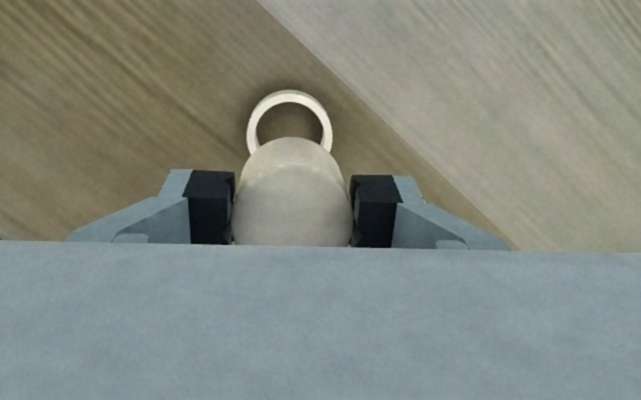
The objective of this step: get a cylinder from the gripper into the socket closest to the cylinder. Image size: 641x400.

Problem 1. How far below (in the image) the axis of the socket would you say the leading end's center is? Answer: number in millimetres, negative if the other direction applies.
-7.6
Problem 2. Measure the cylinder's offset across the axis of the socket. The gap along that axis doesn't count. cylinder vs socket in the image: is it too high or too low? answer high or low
high
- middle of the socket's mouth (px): [289, 137]
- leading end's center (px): [291, 186]
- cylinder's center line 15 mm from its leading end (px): [292, 203]
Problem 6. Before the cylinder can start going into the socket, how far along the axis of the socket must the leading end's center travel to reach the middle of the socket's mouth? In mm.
Unclear from nearly end-on: probably 75 to 100 mm. A side view would help.
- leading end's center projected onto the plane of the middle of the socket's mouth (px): [292, 121]
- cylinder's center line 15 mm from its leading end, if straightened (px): [291, 203]
